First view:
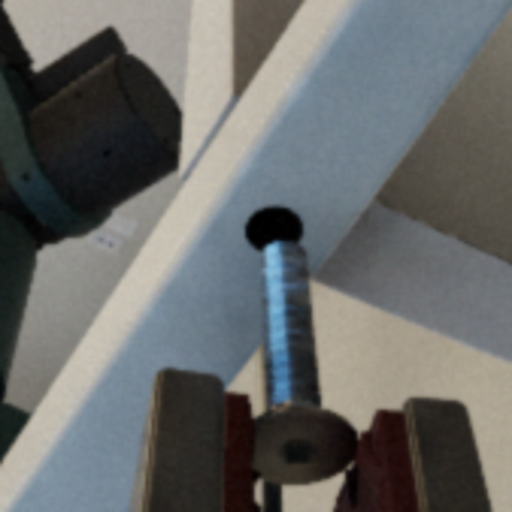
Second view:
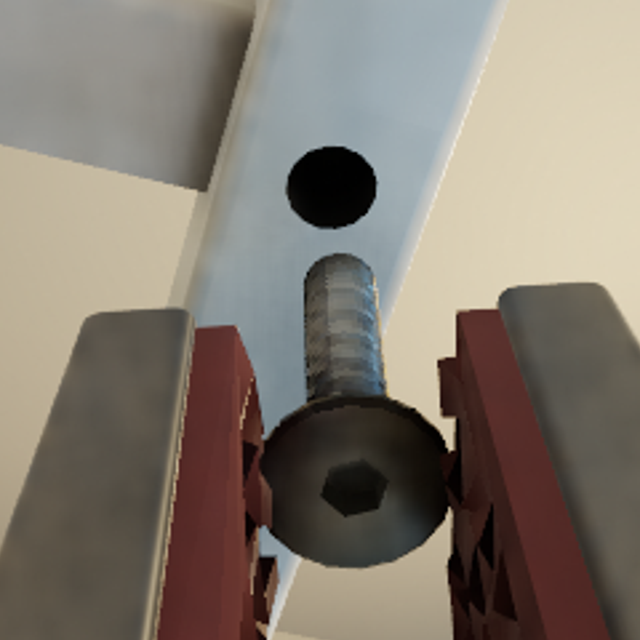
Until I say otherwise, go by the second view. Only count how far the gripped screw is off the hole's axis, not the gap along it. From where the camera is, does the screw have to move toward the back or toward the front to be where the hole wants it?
front

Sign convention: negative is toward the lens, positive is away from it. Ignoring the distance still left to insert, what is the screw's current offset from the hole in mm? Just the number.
2.7

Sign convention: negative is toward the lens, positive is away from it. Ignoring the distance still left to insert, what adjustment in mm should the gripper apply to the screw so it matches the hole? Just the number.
-2.7

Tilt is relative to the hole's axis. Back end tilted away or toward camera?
toward

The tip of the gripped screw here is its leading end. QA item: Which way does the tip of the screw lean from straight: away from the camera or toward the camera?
The tip leans 5.9° away from the camera.
